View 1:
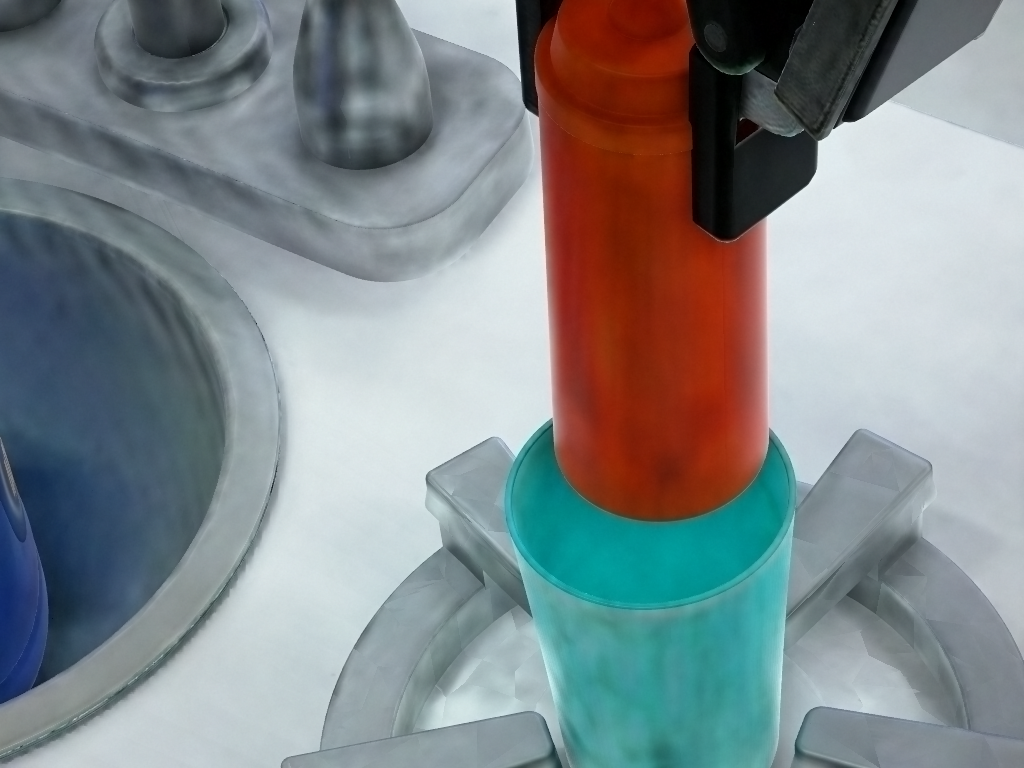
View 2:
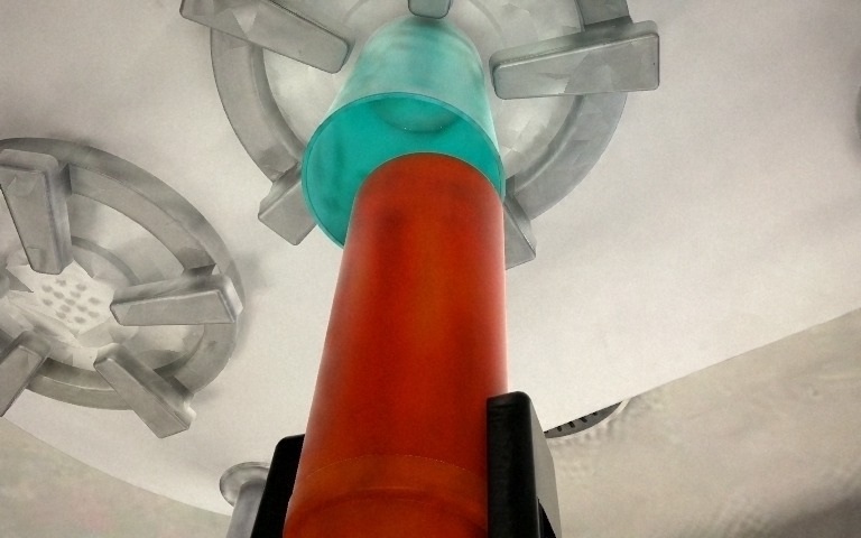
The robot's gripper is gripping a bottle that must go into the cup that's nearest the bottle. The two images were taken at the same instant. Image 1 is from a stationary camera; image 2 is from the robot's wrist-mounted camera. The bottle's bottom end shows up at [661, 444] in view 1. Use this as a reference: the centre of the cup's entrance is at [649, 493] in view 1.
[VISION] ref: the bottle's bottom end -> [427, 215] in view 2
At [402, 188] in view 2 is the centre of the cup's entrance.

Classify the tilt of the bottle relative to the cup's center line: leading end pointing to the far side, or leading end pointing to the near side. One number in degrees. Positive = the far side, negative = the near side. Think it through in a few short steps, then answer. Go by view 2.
If it were straight, the bottle would be seen about 33° from end-on
It's seen about 34° from end-on
Its rear end leans 34 - 33 = 1° to the far side, so its leading end points to the near side
Answer: -1
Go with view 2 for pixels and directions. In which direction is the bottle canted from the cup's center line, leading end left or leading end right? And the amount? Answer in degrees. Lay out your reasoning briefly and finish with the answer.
Leading end at [427, 215]
50 mm back along its center line: [412, 366]
If it were straight, that would be at [412, 363]
The difference has a component of 0.1 px right
At about 5.37 px/mm, that's 0.1 / 5.37 = 0.0 mm
Its rear end leans asin(0.0 / 50) = 0° that way
Answer: 0 deg
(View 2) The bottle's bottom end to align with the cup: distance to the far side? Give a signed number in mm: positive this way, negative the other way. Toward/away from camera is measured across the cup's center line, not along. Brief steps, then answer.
View 2: leading end at [427, 215], cup at [402, 188]
View 1: leading end at [661, 444], cup at [649, 493]
Let g be the gap along the axis, d the offset away from view 2's camera, and s the offset to the right in view 2
s ≈ 6.8 mm
In view 2 it looks 5.2 mm out along the axis: 0.52 g + 0.85 d - 0.03 s = 5.2
In view 1 it looks 2.6 mm across the axis (right is positive): 0.97 d - 0.25 s = 2.6
Solving: g = 3.1 mm, d = 4.4 mm
Answer: -4.4
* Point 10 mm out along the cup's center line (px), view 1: [646, 454]
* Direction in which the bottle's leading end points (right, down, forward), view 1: [0.07, 0.67, 0.74]
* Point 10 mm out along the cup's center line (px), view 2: [399, 211]
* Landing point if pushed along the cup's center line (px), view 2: [428, 207]
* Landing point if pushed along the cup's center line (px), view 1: [662, 457]
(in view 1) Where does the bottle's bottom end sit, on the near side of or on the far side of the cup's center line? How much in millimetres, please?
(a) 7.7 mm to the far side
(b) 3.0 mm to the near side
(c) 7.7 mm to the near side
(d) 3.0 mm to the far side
a
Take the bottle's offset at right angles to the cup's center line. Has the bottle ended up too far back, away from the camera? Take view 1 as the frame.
Yes
